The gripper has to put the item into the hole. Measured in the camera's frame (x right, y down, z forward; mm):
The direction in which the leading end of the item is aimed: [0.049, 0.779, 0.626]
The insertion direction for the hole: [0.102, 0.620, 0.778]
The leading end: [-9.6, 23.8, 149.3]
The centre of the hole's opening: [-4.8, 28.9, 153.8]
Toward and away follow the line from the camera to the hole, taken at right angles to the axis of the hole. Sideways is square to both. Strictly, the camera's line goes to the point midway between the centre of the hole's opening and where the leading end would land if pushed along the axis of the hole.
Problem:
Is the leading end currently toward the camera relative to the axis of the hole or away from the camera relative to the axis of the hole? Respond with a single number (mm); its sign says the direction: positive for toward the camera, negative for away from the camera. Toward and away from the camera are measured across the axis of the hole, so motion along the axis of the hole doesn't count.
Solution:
-2.2
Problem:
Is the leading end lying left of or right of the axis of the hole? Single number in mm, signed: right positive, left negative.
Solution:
-3.6
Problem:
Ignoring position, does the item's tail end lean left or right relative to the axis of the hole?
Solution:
right
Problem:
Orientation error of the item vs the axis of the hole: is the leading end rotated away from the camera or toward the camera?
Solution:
toward
